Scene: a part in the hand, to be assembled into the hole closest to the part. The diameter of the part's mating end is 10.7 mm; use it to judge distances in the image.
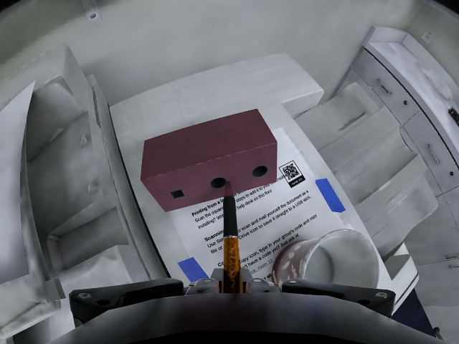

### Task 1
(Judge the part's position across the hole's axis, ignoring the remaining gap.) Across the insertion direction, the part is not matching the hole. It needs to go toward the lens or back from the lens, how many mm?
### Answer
Back from the lens, 2.4 mm.
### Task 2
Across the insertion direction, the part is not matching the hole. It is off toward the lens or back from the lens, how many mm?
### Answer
Toward the lens, 2.4 mm.
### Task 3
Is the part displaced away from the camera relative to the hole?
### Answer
No
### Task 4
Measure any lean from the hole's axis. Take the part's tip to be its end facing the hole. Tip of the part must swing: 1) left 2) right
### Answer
1
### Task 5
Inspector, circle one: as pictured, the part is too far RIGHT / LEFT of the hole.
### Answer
Right
